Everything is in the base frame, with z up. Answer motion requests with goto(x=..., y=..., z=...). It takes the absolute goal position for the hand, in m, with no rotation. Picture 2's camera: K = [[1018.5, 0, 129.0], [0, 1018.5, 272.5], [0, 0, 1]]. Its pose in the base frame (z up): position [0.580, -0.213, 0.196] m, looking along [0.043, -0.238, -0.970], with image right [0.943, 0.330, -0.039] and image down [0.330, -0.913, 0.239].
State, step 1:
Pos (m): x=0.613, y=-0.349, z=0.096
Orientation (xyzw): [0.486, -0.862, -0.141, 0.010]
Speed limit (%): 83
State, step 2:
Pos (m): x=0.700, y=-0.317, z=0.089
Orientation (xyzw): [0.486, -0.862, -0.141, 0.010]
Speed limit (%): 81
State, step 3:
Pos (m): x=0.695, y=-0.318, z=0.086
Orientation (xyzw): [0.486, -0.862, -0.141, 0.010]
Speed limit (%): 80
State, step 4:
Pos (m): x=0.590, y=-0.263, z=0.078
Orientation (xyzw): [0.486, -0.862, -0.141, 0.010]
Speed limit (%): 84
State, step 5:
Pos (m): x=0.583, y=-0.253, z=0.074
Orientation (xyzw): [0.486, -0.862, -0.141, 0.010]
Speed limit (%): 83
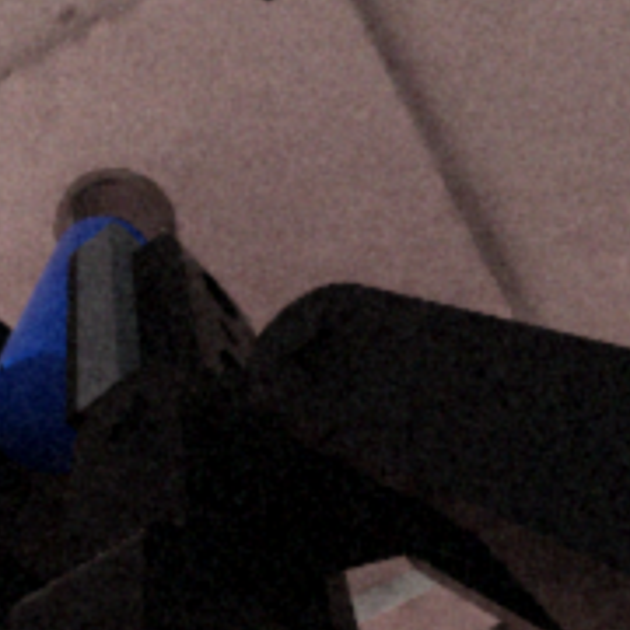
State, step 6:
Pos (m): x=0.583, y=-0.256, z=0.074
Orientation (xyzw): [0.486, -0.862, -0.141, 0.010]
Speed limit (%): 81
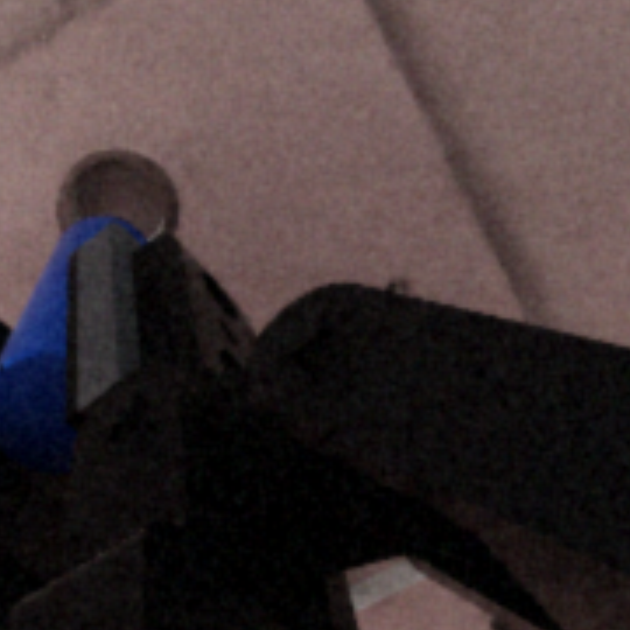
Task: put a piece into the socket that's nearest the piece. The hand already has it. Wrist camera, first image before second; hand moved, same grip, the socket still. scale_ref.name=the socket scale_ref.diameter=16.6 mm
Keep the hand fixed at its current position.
goto(x=0.583, y=-0.256, z=0.074)
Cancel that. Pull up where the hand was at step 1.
x=0.613, y=-0.349, z=0.096
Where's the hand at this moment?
x=0.583, y=-0.256, z=0.074
